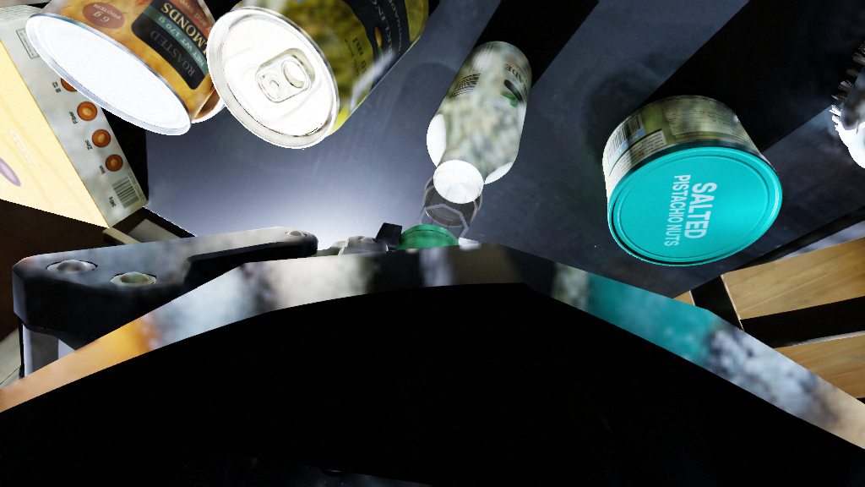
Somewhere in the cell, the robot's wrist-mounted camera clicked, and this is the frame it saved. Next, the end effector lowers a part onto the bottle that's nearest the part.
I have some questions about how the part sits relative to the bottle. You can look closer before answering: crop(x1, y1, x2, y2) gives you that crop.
crop(360, 150, 480, 270)
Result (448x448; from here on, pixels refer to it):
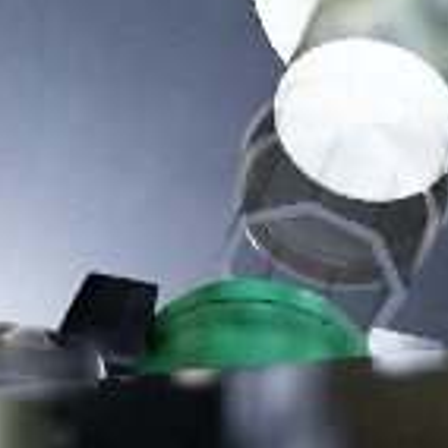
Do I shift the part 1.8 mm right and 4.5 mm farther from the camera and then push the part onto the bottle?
No. That move goes the wrong way. Tilt the part's tail end 8° left and 6° farther from the camera, pivoting on its leading end. Shift the part 1.8 mm right and 4.5 mm closer to the camera. Then slide it straight on.
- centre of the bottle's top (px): (308, 279)
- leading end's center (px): (255, 375)
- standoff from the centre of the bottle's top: 11.8 mm
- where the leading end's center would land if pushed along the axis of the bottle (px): (282, 302)
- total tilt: 10°
